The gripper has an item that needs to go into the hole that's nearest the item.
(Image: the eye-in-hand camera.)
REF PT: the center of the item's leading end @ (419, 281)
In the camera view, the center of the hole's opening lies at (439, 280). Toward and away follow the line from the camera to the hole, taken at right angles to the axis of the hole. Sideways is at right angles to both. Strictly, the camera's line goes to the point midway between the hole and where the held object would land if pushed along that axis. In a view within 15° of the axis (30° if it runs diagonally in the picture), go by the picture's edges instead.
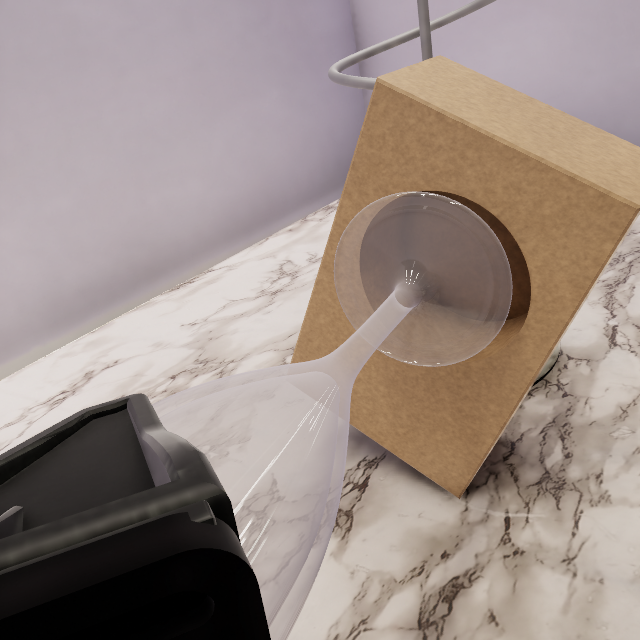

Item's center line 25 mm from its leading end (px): (398, 304)
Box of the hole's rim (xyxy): [359, 190, 530, 362]
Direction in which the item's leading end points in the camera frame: [0.42, -0.38, 0.82]
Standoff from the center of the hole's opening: 7.9 mm
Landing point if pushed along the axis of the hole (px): (428, 273)

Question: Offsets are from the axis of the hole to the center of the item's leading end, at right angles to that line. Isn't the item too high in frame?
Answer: Yes

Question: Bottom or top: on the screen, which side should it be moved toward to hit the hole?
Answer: bottom

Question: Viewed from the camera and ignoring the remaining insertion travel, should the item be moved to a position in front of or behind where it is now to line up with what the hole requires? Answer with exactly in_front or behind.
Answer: in_front

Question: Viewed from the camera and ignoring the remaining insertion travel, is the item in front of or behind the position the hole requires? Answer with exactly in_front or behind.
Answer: behind

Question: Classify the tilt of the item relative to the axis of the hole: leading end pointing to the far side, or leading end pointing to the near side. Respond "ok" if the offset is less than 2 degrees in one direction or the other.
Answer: Far side

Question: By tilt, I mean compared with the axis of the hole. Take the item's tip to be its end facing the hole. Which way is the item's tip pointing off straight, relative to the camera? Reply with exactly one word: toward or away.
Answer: away
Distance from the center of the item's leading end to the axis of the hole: 5.0 mm
